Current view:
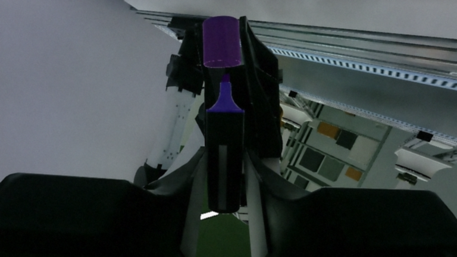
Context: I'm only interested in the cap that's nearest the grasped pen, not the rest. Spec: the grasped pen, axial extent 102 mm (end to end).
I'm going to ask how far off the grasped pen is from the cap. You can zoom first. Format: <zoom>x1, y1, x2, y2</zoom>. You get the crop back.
<zoom>180, 30, 280, 130</zoom>
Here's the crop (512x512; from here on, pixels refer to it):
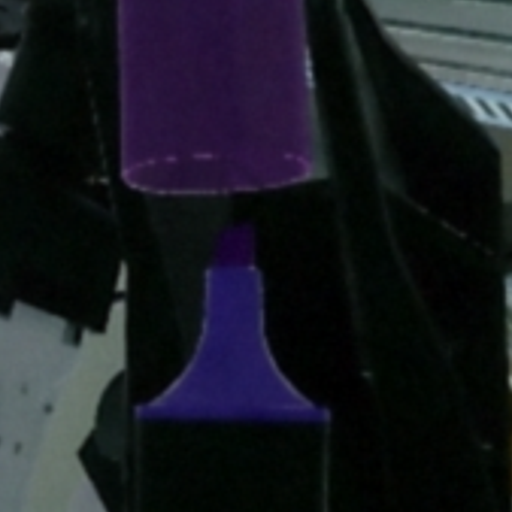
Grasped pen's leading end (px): [235, 222]
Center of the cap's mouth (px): [217, 174]
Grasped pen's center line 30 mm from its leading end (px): [232, 436]
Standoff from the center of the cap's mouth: 7.1 mm
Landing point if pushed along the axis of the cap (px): [234, 172]
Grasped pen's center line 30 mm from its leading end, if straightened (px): [243, 435]
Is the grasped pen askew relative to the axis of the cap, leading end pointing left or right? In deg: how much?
Right, 3 degrees
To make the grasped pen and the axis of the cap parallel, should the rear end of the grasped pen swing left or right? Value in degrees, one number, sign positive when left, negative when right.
-3
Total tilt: 6 degrees
